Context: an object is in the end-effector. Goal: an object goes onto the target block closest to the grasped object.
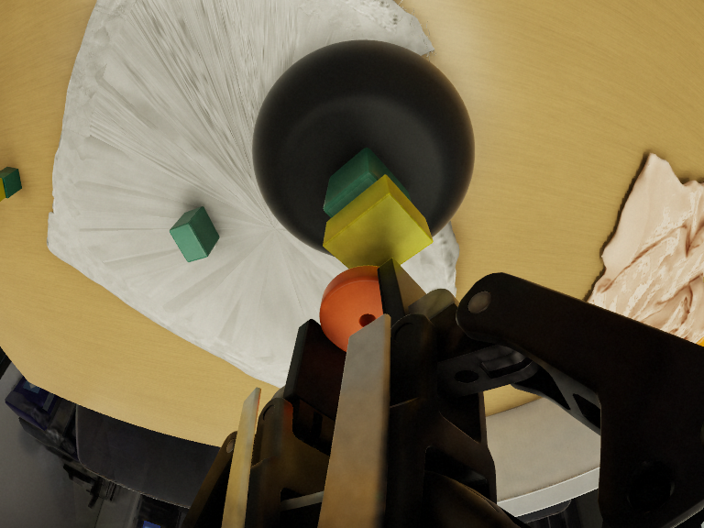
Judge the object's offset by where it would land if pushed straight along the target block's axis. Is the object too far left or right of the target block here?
left
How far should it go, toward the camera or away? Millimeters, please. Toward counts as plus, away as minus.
+17 mm
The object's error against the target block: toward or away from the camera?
Away
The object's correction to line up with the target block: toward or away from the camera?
Toward
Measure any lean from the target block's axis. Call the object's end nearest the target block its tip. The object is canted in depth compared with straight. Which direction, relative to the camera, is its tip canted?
Away from the camera
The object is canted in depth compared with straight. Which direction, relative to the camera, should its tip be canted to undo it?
Toward the camera
